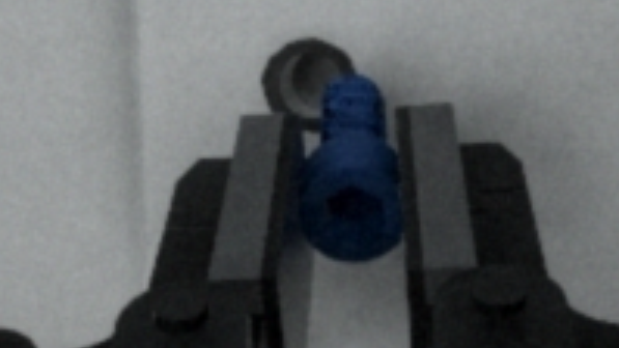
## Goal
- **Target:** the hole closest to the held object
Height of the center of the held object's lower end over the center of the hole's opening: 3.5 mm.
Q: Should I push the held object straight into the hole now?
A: No. Tilt the held object's rear end 7° to the left and 20° toward the top of the picture, pivoting on its leading end. Move the held object 6.2 mm to the left and 1.8 mm toward the top of the picture. Then push it straight in.
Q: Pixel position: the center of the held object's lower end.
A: (353, 102)
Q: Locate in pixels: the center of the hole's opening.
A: (310, 85)
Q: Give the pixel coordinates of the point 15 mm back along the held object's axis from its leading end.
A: (352, 158)
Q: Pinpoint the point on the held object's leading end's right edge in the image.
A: (384, 101)
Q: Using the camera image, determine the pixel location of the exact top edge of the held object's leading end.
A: (353, 73)
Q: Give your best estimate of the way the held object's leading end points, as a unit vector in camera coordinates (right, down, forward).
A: [0.03, -0.43, 0.90]
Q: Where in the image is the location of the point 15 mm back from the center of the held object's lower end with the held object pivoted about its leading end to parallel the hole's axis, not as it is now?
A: (335, 115)
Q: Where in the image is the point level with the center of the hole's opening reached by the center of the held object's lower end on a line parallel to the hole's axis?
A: (356, 99)
